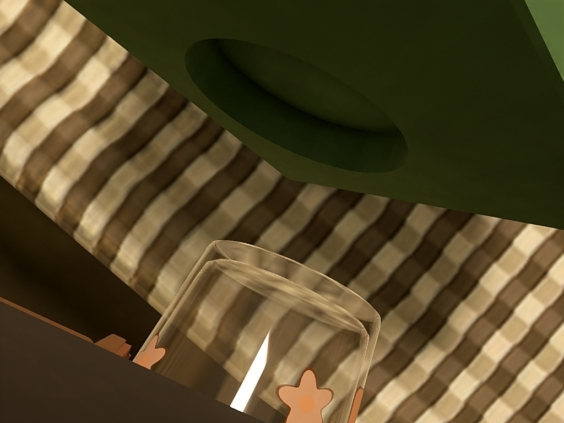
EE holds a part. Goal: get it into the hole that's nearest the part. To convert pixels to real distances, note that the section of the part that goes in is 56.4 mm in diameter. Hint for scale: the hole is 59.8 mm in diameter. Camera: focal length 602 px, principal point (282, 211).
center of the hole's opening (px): (293, 113)
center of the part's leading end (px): (295, 280)
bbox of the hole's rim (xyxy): [184, 38, 408, 172]
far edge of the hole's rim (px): (284, 148)
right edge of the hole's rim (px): (403, 164)
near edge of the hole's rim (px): (307, 62)
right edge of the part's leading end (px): (379, 319)
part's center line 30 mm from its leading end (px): (251, 378)
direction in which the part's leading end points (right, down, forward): [0.41, -0.87, 0.28]
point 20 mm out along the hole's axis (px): (259, 184)
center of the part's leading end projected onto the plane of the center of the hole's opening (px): (341, 177)
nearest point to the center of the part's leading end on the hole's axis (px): (234, 236)
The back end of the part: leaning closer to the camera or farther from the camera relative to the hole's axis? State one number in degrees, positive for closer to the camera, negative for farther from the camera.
5
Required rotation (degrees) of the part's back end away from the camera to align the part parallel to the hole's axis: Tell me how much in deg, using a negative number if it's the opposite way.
5
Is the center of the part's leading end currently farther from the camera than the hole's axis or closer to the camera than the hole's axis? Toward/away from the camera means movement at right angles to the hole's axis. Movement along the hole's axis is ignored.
farther
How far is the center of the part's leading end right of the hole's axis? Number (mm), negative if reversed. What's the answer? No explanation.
19.1
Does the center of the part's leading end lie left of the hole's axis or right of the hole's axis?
right
